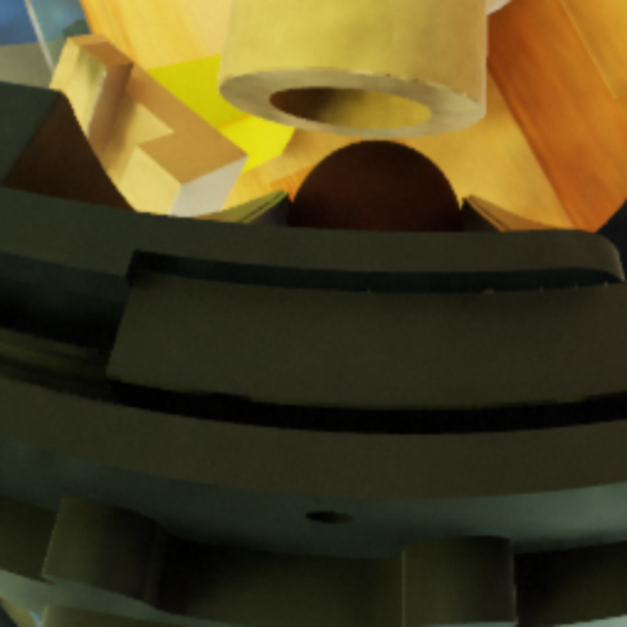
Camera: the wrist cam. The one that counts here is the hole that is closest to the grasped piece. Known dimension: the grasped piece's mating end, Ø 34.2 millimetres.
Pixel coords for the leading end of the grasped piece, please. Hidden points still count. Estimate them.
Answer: [383, 141]

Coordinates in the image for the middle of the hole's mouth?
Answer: [350, 109]

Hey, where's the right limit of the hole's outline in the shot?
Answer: [431, 116]

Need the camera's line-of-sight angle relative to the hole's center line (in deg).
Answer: 76.3

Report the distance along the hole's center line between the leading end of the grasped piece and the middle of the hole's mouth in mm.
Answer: 5.9 mm

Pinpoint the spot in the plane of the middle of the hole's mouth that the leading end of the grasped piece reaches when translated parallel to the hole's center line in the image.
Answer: [385, 116]

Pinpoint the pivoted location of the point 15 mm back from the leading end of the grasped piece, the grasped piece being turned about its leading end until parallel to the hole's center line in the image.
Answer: [378, 205]

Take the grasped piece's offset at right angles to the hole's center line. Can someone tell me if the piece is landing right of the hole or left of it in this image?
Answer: It's landing right of it.

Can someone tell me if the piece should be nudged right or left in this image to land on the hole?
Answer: It should be nudged left.

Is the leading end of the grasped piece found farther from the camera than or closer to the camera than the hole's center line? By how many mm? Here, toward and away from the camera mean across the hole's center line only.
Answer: Hard to tell from this view: somewhere between 5.0 mm closer and 6.0 mm farther. I'd look again from closer, or from another side.
